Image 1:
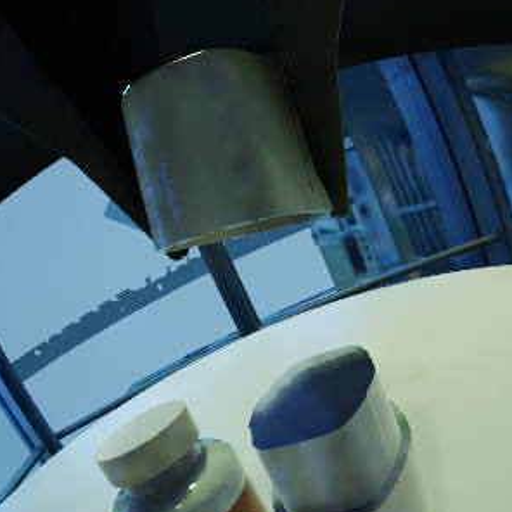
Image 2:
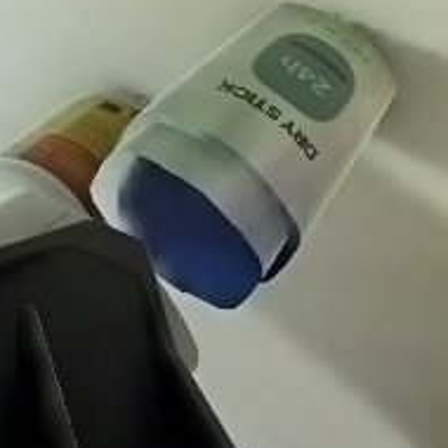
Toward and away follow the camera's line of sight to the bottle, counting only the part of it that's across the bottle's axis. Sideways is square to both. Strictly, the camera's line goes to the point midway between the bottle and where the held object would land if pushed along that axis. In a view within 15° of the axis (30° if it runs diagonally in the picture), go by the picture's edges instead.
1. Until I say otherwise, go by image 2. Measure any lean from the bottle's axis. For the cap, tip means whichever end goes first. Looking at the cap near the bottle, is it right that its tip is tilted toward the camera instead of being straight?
No
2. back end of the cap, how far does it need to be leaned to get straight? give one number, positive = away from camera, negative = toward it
+8.7°
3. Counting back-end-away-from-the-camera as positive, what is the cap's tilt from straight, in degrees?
-8.7 degrees
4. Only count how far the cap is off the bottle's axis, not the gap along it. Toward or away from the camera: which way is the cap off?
Toward the camera
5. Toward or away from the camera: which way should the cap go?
Away from the camera
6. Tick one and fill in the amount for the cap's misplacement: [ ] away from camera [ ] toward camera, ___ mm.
Toward camera, 0.6 mm
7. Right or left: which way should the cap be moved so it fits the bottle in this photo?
right
